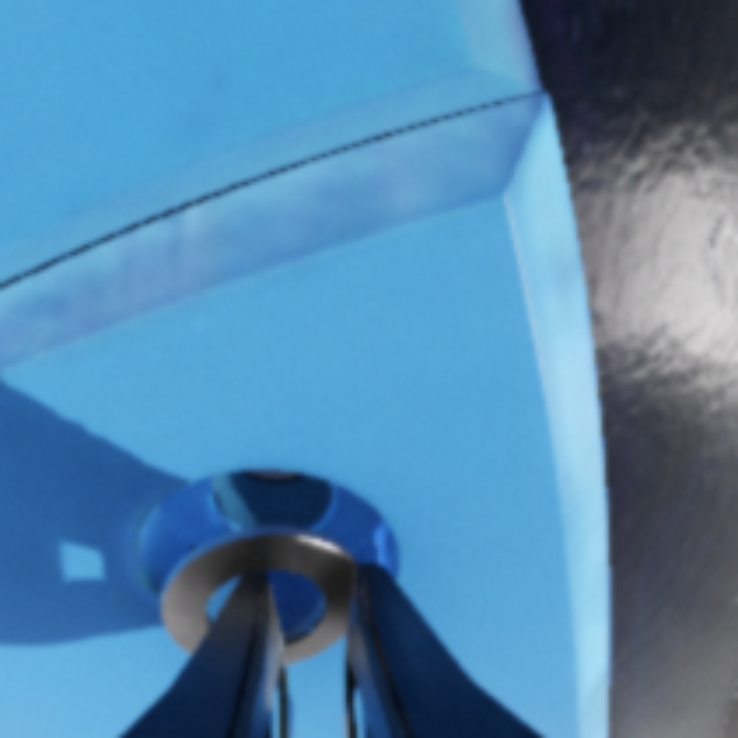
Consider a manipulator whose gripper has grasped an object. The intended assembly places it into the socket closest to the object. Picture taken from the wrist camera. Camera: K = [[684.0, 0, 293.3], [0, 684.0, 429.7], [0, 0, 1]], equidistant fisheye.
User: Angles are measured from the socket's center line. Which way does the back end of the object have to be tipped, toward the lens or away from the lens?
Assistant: Away from the lens
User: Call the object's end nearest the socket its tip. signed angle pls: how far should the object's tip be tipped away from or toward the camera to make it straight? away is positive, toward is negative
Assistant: -4°
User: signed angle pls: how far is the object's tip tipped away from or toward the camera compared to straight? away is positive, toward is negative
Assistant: +4°
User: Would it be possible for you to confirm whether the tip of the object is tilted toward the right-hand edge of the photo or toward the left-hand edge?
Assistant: It is tilted toward the left-hand edge.
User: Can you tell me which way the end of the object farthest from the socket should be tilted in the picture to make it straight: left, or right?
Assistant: Left
